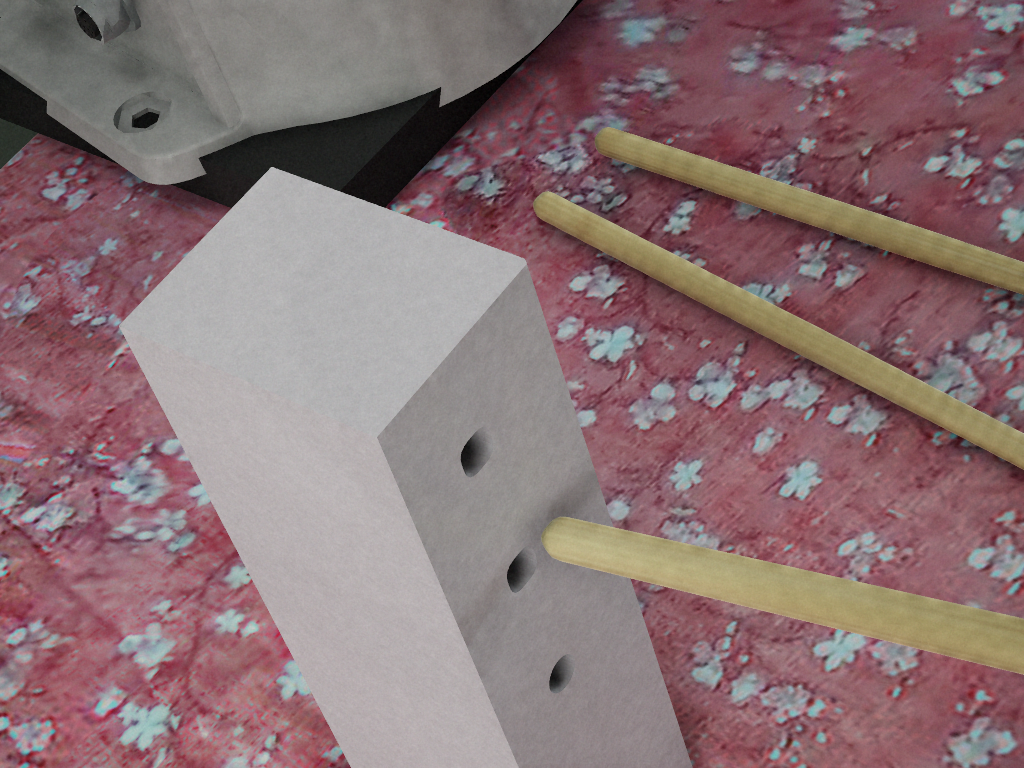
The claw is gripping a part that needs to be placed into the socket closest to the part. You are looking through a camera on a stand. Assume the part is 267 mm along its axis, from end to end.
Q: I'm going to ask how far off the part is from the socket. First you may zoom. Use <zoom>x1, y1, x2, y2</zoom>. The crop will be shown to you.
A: <zoom>480, 480, 690, 690</zoom>
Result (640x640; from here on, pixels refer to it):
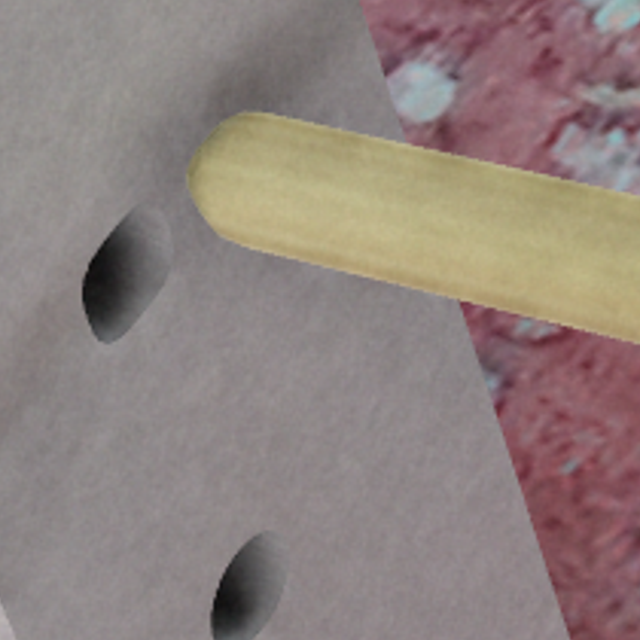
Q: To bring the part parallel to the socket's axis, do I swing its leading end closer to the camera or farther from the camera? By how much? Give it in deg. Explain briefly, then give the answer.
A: If it were straight, the part would be seen about 60° from end-on
It's seen about 46° from end-on
Its back end leans 60 - 46 = 14° closer to the camera, so its leading end points farther from the camera
Answer: 14° closer
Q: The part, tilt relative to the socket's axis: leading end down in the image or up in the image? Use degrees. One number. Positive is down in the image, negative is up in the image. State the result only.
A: 7
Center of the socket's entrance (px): (128, 271)
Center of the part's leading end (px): (214, 170)
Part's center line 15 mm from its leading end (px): (405, 215)
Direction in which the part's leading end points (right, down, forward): [-0.69, -0.12, 0.71]
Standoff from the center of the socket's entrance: 3.2 mm
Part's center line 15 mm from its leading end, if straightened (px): (428, 264)
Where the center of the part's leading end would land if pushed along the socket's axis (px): (170, 150)
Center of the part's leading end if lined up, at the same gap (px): (172, 292)
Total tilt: 16°
